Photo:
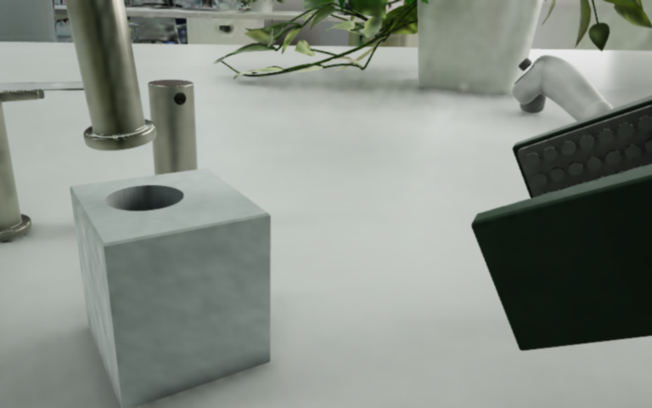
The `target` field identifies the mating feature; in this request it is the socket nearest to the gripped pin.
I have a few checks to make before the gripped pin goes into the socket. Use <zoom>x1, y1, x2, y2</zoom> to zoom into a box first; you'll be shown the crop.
<zoom>0, 0, 360, 360</zoom>
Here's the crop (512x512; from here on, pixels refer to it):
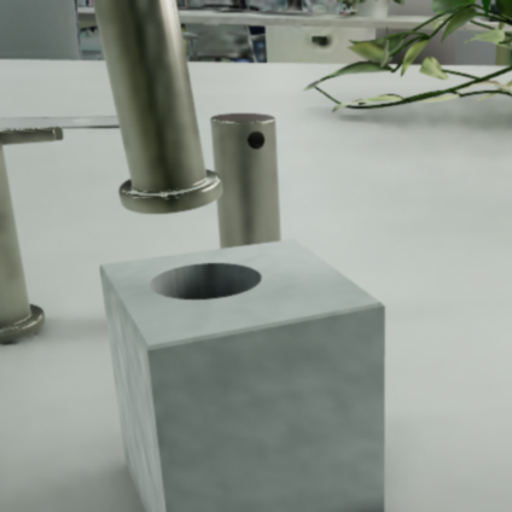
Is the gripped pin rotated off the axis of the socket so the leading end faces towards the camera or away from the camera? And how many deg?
Away, 3.7 degrees
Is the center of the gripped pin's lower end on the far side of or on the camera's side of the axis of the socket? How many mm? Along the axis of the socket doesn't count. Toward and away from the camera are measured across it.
Camera's side, 1 mm
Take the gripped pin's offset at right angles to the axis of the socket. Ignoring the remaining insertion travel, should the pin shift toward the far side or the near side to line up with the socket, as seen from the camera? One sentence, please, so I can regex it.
It should shift toward the far side.
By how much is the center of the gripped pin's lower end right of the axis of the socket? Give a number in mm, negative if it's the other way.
-5
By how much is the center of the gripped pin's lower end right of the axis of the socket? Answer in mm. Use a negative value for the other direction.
-5
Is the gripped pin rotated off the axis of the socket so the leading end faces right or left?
Right
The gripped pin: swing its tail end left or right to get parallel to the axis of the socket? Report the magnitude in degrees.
Right, 5.0 degrees
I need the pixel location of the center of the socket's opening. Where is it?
(206, 280)
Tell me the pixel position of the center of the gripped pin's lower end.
(173, 198)
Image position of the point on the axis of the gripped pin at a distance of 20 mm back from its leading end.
(152, 92)
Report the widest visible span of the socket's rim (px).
112 px
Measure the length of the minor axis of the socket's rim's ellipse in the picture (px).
36 px
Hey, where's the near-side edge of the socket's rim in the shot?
(209, 299)
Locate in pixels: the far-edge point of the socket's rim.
(204, 263)
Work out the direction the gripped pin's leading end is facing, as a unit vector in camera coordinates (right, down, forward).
[0.02, 0.90, 0.43]
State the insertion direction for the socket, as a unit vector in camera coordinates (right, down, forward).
[-0.04, 0.94, 0.35]
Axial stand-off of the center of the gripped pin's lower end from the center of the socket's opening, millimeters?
17 mm
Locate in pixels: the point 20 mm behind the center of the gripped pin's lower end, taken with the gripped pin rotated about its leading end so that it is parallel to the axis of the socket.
(163, 91)
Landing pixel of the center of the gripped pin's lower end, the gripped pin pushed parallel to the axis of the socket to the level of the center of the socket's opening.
(181, 284)
